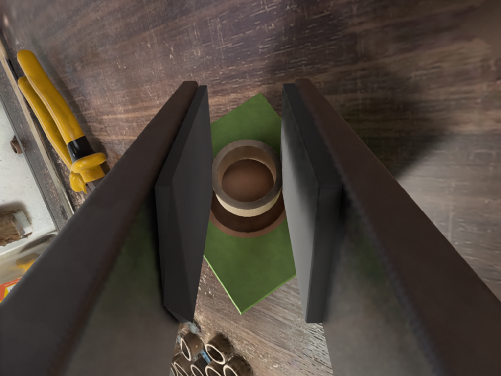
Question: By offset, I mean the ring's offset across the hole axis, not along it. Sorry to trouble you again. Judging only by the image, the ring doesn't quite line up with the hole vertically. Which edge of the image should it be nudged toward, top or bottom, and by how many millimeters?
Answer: Bottom, 1.6 mm
